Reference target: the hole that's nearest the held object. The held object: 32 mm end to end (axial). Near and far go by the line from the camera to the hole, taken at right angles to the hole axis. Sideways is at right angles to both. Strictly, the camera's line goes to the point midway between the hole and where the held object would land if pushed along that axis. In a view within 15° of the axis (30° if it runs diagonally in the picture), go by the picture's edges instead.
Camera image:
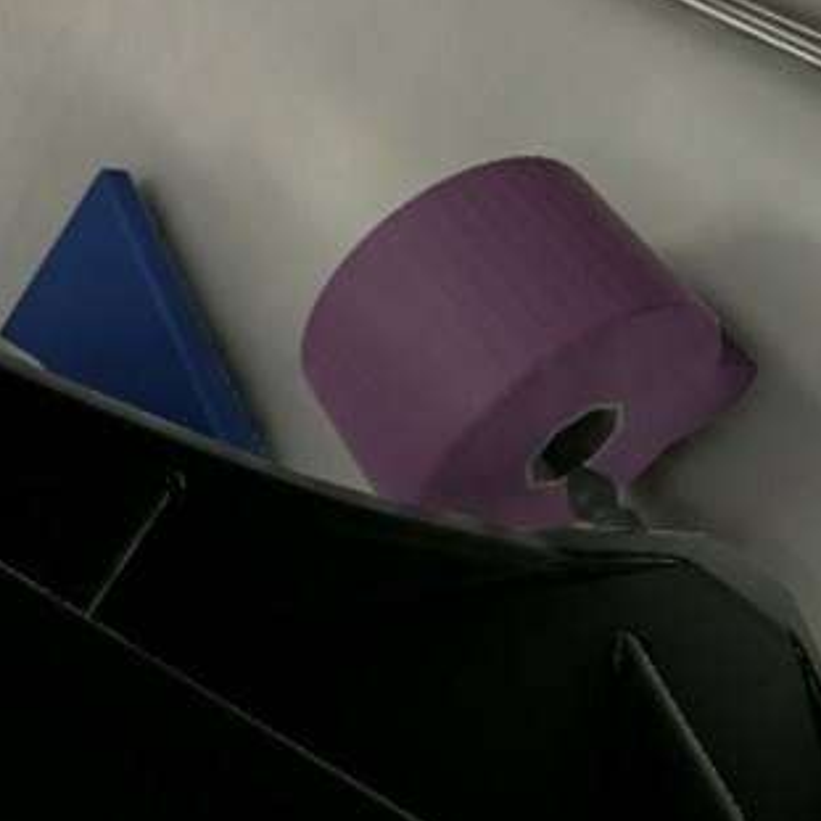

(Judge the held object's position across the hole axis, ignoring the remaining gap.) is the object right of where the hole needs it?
no
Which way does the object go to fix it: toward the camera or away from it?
Away from the camera, 4 mm.
